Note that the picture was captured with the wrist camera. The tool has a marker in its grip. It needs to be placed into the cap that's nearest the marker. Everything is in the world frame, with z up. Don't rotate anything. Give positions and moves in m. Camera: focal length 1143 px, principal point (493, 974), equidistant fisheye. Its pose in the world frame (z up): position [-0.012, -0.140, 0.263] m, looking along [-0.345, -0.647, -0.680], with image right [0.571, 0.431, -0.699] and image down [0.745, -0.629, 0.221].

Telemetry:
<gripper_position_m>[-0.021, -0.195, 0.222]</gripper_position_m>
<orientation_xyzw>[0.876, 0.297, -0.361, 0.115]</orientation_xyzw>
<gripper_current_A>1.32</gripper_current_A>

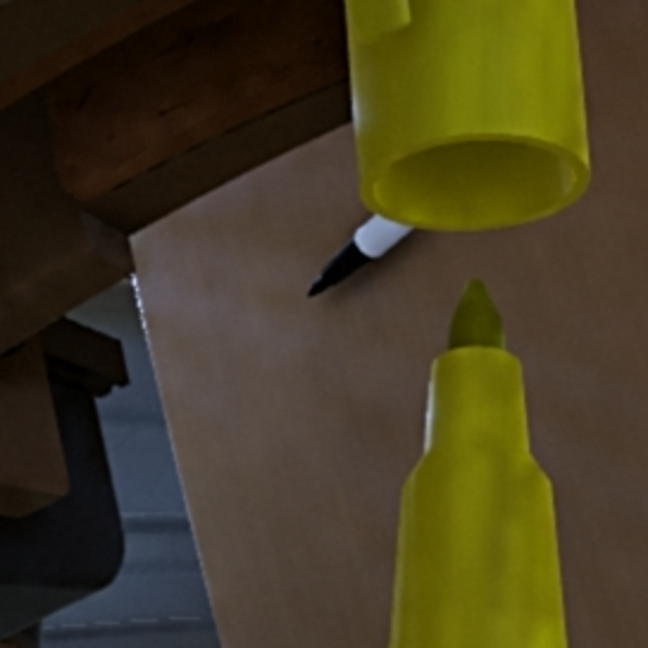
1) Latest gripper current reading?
1.32 A
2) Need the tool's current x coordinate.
-0.021 m
